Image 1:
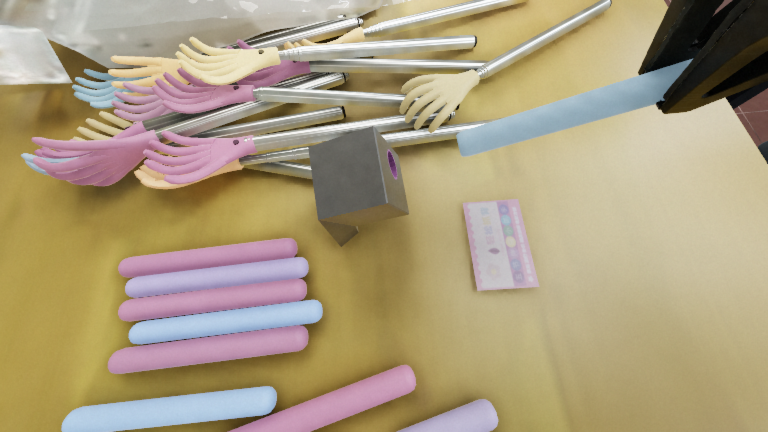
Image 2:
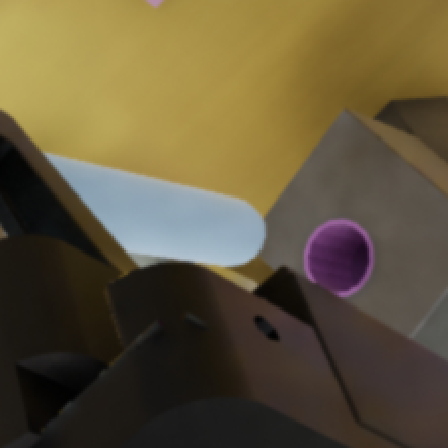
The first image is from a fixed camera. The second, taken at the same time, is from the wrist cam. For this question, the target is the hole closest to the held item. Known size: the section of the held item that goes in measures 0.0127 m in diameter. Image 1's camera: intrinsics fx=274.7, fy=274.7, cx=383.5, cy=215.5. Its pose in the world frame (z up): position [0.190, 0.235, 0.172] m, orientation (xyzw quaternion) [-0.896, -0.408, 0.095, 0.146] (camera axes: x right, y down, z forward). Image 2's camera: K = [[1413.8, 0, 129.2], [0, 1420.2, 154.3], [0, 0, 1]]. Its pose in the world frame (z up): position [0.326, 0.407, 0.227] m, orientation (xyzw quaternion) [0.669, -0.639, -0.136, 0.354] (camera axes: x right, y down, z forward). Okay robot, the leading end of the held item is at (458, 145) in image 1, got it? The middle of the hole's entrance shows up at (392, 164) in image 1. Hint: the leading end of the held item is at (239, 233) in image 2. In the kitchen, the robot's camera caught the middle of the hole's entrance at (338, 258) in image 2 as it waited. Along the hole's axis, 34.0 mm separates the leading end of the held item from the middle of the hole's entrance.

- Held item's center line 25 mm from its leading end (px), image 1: (513, 129)
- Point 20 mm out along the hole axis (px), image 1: (430, 154)
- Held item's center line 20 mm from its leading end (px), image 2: (182, 222)
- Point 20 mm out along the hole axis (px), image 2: (288, 246)
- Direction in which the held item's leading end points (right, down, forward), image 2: [0.56, 0.14, 0.82]
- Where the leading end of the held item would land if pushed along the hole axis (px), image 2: (328, 255)
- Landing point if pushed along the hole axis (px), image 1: (393, 163)
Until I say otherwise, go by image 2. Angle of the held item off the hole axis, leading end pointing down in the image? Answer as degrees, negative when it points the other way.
-1.4
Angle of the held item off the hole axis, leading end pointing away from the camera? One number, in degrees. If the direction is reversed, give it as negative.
3.0
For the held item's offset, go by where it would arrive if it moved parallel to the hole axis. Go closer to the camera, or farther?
Closer.
